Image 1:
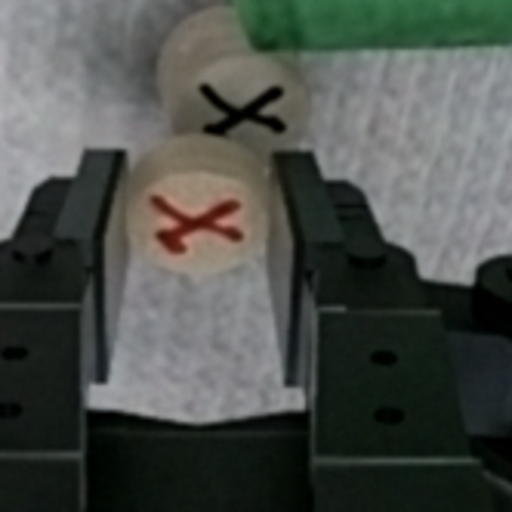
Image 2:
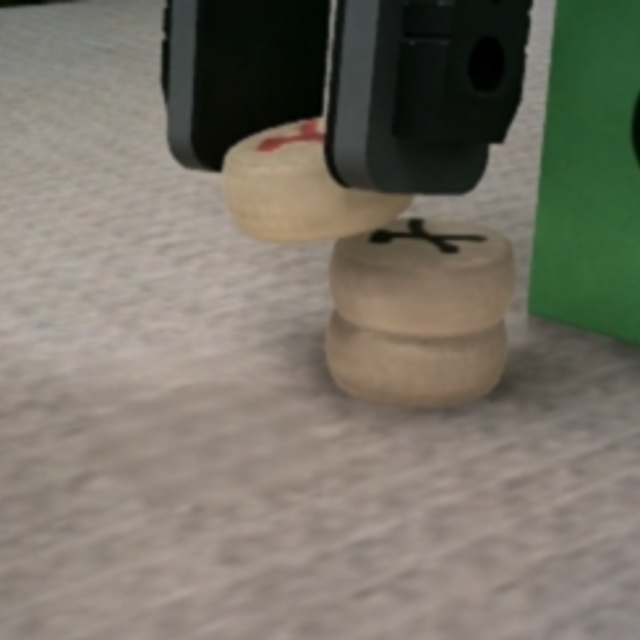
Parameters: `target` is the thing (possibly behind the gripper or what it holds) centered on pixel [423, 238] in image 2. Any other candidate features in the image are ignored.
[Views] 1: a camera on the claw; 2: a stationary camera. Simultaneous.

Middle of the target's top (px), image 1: (242, 118)
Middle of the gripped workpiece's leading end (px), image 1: (198, 185)
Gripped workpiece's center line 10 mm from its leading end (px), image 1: (197, 226)
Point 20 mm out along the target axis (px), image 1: (258, 183)
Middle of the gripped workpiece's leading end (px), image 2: (325, 215)
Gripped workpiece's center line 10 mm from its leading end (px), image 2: (313, 139)
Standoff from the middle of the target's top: 3.7 mm
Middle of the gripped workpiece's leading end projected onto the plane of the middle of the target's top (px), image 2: (325, 243)
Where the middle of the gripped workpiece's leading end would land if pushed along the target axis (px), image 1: (196, 173)
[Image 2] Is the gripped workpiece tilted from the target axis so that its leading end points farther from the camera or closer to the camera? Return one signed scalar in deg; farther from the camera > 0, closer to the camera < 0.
2.5
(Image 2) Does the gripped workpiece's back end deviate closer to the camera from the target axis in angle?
Yes
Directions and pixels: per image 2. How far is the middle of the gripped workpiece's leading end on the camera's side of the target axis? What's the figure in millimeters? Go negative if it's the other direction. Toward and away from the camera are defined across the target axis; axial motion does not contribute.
2.6
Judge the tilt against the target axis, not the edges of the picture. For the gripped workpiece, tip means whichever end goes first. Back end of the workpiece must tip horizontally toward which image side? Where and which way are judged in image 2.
Right
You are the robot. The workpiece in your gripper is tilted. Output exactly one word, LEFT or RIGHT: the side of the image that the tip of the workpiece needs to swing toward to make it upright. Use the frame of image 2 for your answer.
LEFT
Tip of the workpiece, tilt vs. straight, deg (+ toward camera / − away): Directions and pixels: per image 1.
6.8°
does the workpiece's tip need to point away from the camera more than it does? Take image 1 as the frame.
yes
